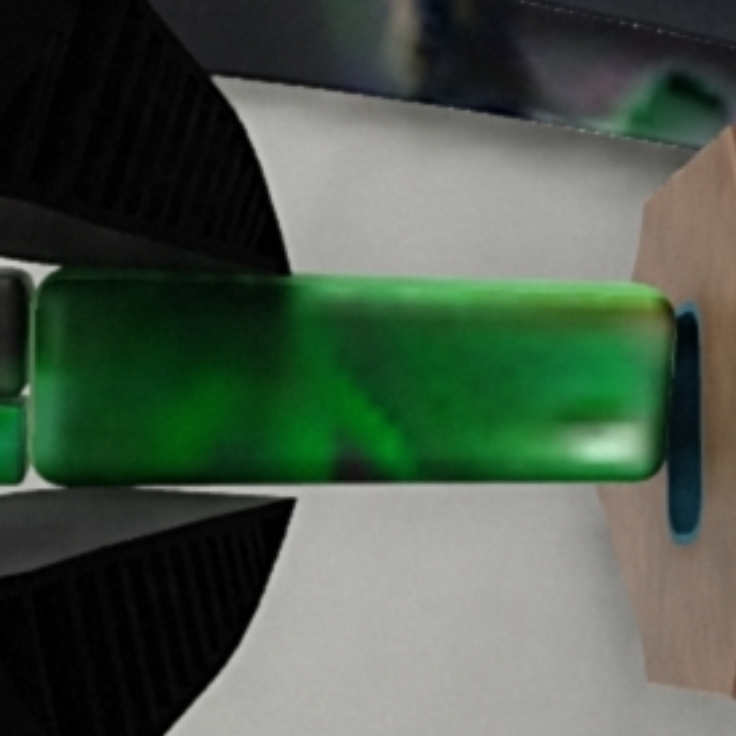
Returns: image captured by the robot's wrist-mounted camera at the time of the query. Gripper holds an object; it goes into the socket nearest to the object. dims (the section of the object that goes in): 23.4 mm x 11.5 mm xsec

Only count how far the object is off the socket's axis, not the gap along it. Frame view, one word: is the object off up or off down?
up

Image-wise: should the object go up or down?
Down
